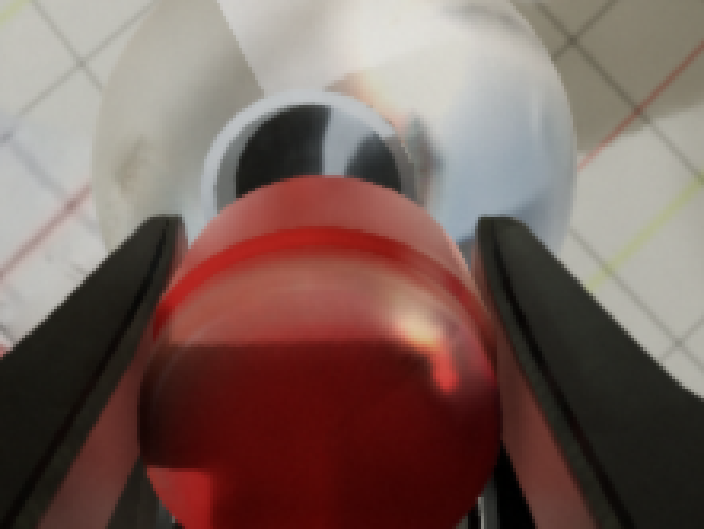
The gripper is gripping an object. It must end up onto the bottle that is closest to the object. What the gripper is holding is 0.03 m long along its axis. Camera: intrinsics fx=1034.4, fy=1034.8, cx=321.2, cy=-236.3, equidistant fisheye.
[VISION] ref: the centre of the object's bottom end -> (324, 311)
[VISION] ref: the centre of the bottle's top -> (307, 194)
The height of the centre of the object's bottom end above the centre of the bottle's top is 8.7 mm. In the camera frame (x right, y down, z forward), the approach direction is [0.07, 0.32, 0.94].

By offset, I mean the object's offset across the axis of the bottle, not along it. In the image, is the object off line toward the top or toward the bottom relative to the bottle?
Toward the bottom
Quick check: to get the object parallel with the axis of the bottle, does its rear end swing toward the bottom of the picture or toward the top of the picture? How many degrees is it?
up, 7 deg
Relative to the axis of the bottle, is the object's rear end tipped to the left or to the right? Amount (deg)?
right, 3 deg
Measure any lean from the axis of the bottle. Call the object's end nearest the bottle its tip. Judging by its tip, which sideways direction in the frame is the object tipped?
Left
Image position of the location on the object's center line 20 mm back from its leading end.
(321, 391)
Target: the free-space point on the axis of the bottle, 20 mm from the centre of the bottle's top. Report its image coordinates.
(287, 213)
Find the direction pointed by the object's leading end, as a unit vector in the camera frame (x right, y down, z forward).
[0.01, 0.20, 0.98]
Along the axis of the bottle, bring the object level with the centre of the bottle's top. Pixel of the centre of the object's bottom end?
(330, 295)
